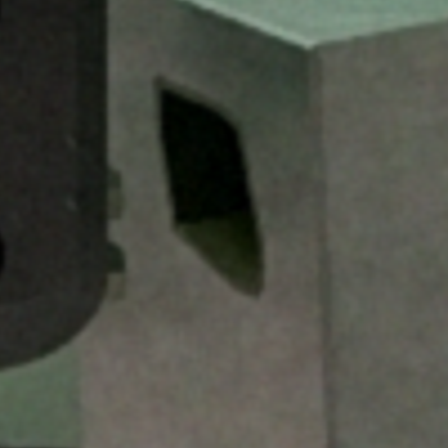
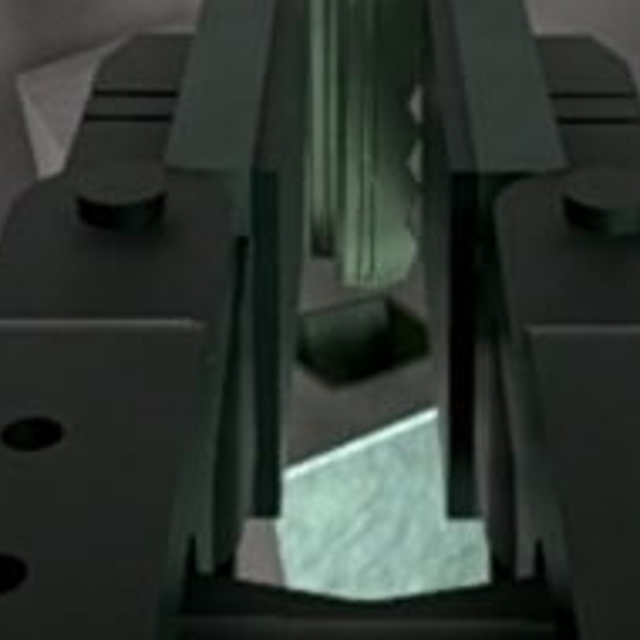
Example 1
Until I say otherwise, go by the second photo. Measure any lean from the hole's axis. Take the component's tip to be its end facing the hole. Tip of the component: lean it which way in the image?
Right

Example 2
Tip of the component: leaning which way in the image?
Left

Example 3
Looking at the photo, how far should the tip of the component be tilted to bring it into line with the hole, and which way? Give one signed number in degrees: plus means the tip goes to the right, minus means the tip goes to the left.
9°

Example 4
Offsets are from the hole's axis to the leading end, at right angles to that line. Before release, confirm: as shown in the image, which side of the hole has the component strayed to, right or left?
Right

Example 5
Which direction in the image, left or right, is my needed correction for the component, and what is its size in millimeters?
Left, 1.0 mm

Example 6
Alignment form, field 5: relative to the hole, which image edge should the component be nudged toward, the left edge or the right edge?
Left edge

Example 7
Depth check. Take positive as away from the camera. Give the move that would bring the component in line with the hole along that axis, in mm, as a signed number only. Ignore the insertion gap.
-2.2

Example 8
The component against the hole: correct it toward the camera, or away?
toward the camera

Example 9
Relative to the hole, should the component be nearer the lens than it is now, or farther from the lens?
Nearer
